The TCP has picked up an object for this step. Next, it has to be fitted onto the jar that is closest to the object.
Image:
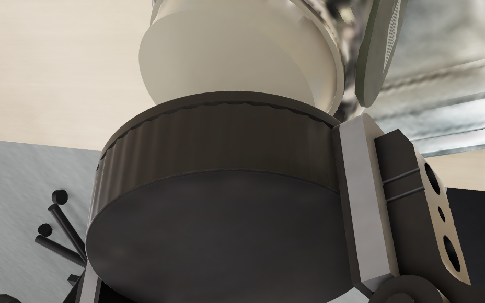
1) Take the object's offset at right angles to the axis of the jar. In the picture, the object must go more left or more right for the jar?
More left

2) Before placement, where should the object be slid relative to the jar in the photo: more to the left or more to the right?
It should be slid more to the left.

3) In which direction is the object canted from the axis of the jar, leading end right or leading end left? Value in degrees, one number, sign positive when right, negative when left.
-22

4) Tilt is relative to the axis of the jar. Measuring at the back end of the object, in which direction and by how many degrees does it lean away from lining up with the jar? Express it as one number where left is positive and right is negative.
-22°

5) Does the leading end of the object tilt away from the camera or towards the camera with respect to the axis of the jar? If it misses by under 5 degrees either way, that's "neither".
Away

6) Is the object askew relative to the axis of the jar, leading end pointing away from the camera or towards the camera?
Away

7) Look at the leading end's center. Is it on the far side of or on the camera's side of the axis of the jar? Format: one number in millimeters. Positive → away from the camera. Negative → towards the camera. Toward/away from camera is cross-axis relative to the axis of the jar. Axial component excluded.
-13.3

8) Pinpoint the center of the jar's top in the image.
(223, 93)

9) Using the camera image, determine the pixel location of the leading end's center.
(232, 186)

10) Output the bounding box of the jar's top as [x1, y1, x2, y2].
[138, 10, 314, 160]

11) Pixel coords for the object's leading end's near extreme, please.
(282, 95)

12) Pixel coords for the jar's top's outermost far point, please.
(197, 142)

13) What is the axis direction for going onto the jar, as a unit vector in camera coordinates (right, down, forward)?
[0.41, -0.72, 0.56]

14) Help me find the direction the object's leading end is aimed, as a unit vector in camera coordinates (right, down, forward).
[0.01, -0.78, 0.62]

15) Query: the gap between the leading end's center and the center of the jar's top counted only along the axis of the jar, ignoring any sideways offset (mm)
34.7

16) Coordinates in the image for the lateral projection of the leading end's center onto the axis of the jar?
(167, 182)

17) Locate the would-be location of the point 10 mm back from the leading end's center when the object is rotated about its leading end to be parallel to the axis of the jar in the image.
(214, 219)

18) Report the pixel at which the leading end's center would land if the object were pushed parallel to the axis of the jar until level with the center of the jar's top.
(284, 91)
